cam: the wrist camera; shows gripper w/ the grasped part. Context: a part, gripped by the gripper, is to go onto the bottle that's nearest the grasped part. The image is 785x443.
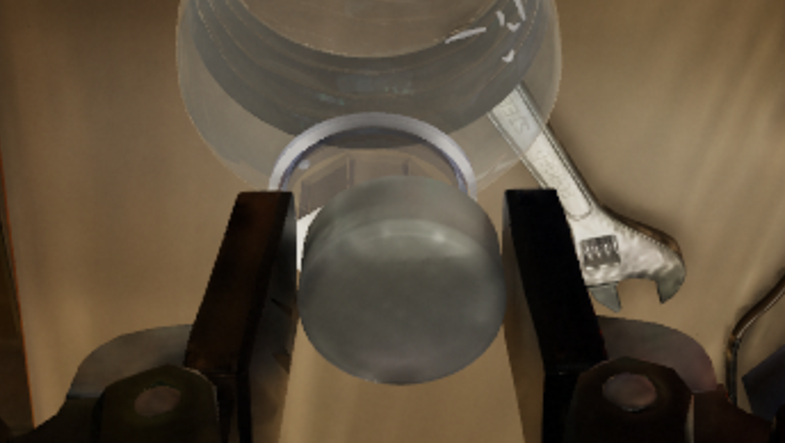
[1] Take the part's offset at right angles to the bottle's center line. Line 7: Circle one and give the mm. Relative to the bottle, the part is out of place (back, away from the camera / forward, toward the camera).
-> Forward, toward the camera, 2 mm
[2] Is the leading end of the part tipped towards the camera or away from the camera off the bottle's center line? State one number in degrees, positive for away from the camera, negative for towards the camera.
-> 7
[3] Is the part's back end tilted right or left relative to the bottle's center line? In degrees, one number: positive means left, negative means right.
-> 1
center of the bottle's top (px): [370, 249]
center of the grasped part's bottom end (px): [401, 258]
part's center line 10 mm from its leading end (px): [401, 309]
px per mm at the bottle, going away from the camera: 5.2
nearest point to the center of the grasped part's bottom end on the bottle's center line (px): [370, 268]
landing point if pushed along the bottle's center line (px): [401, 240]
